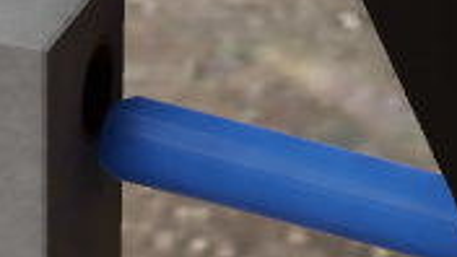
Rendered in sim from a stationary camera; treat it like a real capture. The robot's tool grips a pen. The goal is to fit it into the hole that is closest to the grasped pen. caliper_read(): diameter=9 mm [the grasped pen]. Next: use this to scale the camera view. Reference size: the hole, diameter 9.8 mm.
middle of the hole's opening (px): (97, 89)
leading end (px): (109, 132)
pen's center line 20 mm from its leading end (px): (290, 179)
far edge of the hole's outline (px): (110, 92)
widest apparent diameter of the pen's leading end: 82 px
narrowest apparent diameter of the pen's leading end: 18 px
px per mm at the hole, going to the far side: 2.7
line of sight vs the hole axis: 74°
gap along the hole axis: 1.3 mm
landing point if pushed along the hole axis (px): (97, 130)
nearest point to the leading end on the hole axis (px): (108, 91)
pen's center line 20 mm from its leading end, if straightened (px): (291, 162)
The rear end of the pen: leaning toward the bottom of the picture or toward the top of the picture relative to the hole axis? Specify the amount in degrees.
5° down
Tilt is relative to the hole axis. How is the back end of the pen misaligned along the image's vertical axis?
Tilted down
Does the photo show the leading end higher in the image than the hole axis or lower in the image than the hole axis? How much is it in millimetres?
4.3 mm lower
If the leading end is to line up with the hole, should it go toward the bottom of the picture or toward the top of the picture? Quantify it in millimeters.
4.3 mm up
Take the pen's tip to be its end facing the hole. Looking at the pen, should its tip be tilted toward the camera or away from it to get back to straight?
away
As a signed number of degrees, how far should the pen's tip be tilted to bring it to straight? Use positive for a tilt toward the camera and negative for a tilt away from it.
-3°
